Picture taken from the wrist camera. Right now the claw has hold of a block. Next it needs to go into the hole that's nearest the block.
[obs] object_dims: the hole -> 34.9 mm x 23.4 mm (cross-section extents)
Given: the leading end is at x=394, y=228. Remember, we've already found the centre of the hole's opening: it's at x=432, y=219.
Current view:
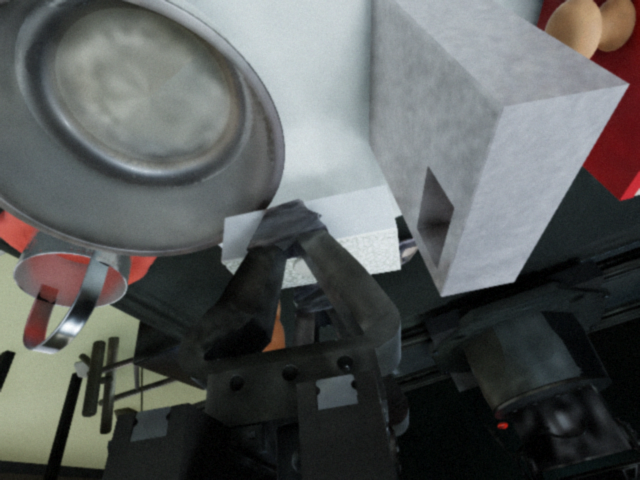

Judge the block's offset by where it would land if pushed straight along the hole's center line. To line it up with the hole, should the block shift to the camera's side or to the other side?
the camera's side

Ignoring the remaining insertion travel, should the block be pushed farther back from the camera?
No.

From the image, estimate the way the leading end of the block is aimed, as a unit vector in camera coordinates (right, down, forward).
[0.97, -0.19, -0.14]

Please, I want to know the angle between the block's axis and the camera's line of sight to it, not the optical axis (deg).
86

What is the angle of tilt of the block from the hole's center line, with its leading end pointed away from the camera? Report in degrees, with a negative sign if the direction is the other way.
-11

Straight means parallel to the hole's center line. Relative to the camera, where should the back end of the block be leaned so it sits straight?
Toward the camera

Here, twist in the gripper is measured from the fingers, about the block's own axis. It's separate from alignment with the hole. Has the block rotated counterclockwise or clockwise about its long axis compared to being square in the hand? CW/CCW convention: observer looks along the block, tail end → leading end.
clockwise

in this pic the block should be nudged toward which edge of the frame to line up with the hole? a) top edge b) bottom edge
a

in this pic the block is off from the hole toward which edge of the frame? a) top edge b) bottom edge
b

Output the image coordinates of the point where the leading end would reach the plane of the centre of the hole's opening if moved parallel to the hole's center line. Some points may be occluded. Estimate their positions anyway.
x=420, y=223

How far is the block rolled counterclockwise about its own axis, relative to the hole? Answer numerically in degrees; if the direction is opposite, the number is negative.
-7

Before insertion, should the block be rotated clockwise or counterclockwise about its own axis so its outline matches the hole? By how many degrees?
7° counterclockwise

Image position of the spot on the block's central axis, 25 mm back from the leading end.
x=337, y=240

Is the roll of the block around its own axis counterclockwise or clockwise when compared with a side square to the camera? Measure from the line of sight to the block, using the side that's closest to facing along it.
counterclockwise

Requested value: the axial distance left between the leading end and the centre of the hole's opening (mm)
11.6

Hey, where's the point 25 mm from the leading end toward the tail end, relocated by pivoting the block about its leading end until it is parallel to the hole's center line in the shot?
x=337, y=239

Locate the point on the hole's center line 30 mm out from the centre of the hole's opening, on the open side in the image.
x=357, y=234

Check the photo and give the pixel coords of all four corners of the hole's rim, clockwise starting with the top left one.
x=427, y=165, x=454, y=207, x=437, y=269, x=416, y=227
